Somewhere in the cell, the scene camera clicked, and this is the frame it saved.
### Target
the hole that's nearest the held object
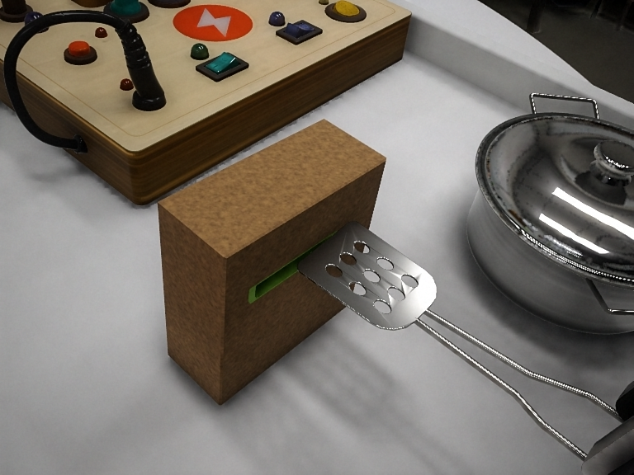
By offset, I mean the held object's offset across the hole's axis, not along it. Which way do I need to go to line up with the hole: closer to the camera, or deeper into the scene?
Closer to the camera.

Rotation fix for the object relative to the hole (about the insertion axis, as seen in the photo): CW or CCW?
CW

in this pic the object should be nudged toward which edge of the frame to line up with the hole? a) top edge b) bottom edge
b

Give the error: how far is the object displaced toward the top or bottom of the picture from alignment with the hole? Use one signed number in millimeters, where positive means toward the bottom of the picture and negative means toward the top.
-10.9 mm
